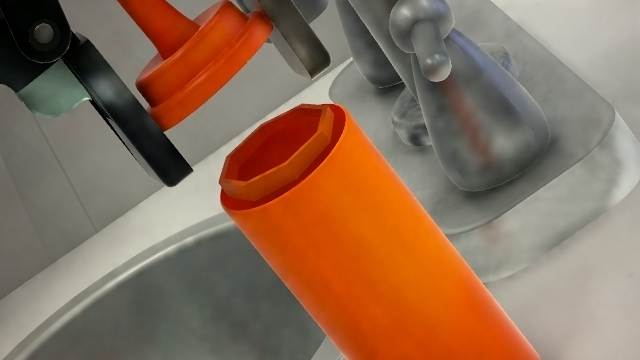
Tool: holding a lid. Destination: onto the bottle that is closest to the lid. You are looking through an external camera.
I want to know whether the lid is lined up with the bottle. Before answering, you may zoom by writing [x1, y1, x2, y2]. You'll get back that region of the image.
[100, 0, 410, 310]
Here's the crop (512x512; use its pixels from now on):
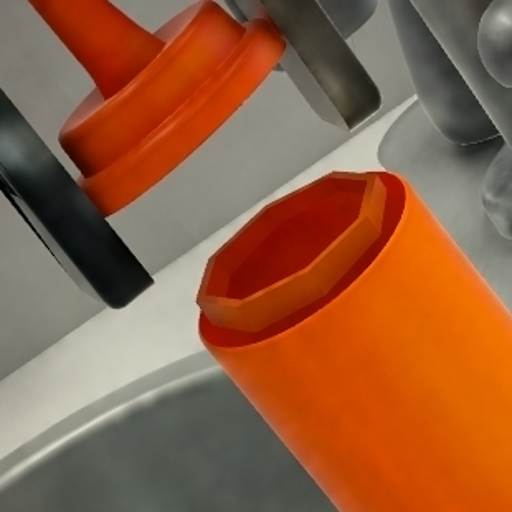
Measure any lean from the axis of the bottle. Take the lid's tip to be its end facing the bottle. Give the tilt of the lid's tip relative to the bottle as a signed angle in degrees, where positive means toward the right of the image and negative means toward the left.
+6.0°
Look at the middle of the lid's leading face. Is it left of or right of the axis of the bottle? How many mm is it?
left, 2 mm
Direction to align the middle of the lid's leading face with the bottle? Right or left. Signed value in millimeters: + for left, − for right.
-2
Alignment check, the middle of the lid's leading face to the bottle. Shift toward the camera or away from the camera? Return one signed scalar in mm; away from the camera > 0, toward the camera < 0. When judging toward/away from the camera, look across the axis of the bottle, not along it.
-3
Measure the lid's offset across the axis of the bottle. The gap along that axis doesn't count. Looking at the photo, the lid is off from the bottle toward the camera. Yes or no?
No
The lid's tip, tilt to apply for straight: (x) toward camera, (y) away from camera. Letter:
y
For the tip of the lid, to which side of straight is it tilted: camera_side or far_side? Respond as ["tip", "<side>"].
["tip", "camera_side"]
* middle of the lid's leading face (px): [192, 133]
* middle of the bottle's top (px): [285, 238]
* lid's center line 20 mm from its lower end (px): [93, 20]
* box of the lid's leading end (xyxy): [94, 46, 293, 221]
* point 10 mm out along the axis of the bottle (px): [244, 180]
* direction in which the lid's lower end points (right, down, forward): [0.65, 0.74, 0.19]
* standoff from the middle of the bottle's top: 19 mm
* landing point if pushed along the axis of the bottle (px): [267, 240]
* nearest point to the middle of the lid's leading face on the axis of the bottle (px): [209, 131]
